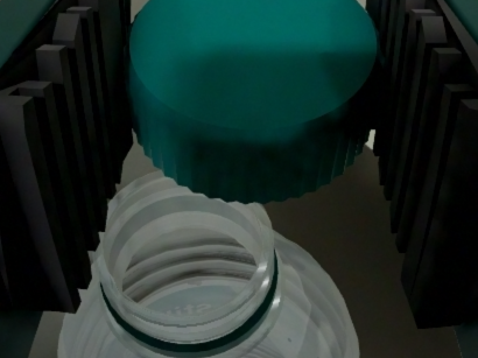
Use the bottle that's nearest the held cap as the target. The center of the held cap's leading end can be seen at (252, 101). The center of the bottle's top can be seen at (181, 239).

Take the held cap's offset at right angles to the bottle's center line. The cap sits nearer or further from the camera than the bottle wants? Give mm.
Further, 8.3 mm.
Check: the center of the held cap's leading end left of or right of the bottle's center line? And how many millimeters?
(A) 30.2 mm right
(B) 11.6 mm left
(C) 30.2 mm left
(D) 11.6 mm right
D
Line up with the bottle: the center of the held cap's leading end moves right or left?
left
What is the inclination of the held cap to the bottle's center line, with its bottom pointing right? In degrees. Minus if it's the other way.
-0.7
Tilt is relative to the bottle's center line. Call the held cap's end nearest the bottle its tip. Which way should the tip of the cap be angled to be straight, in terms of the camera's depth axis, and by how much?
Away from the camera, 2.8°
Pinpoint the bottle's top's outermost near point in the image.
(186, 326)
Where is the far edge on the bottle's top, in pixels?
(178, 163)
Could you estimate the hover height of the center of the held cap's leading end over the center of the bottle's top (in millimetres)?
21.9 mm
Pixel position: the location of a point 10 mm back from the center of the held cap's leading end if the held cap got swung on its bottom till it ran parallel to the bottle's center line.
(252, 48)
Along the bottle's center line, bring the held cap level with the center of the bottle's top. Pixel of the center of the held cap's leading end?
(252, 187)
